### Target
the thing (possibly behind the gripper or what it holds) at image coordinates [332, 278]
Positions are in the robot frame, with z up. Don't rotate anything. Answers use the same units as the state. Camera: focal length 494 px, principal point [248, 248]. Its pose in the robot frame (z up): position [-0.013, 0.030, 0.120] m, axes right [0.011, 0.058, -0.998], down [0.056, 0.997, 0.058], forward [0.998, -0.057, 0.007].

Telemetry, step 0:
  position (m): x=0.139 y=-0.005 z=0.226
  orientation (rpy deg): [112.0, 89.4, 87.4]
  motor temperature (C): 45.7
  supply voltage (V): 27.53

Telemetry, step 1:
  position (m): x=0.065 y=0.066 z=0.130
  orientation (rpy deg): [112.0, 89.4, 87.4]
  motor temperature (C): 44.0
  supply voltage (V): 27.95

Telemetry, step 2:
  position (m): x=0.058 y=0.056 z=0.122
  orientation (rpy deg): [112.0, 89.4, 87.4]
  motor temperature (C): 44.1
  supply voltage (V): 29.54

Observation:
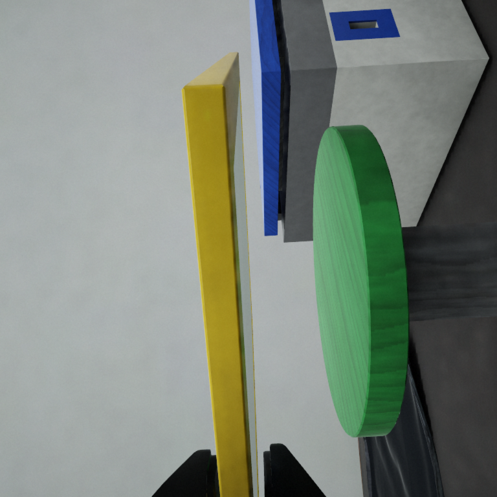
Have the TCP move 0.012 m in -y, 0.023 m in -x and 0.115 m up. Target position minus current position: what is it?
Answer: x=-0.023 y=-0.012 z=0.115
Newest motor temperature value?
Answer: 44.1 C
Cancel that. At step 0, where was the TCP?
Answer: x=0.139 y=-0.005 z=0.226
